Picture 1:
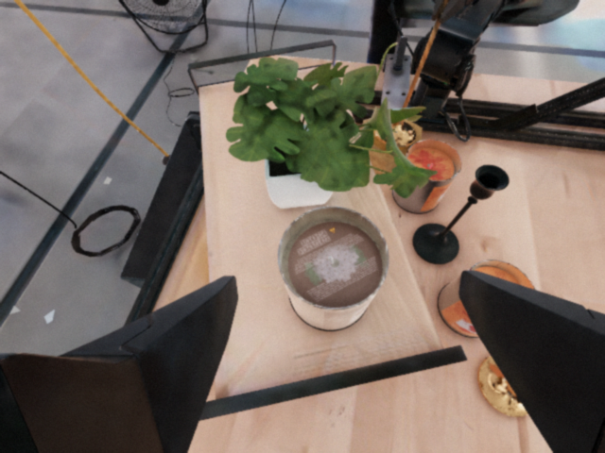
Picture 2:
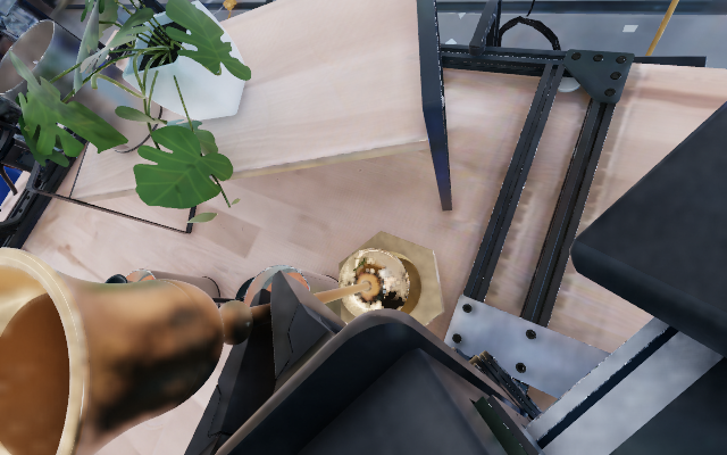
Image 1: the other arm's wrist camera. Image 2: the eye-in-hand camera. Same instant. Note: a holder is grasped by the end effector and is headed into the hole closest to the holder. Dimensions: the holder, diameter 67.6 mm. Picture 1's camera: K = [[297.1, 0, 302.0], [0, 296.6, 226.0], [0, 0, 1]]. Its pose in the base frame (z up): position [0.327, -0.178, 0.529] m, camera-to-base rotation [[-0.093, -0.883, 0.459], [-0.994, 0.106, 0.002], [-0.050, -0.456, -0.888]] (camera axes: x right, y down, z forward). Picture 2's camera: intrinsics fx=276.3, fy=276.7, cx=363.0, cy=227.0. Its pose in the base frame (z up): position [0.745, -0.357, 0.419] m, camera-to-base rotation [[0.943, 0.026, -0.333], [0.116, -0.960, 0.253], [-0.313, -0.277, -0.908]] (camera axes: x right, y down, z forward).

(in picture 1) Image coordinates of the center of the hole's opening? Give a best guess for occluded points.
(390, 135)
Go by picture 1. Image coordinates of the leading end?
(394, 133)
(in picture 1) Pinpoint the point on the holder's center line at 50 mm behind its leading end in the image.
(405, 105)
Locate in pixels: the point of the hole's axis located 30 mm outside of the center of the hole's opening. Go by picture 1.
(394, 122)
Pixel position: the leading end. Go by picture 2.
(373, 284)
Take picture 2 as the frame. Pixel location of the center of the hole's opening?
(386, 285)
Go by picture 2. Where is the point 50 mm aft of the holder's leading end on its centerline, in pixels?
(361, 287)
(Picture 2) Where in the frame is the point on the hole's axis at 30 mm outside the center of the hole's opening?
(378, 282)
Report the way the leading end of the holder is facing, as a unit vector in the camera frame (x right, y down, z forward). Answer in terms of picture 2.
[0.22, 0.15, 0.96]
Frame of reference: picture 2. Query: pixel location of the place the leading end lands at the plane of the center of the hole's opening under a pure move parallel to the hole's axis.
(377, 285)
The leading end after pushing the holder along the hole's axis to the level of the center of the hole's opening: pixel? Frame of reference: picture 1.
(392, 139)
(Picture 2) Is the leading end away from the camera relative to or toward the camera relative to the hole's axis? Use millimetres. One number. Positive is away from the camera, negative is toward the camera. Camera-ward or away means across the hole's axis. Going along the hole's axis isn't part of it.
8.5
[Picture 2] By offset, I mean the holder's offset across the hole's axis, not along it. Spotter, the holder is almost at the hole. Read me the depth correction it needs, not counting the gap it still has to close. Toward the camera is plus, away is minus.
+8.5 mm
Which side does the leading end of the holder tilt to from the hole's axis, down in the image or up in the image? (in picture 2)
up
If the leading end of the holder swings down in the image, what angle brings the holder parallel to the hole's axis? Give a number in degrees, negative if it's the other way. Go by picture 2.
5.9
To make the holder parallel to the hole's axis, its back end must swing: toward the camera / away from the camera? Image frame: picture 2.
away
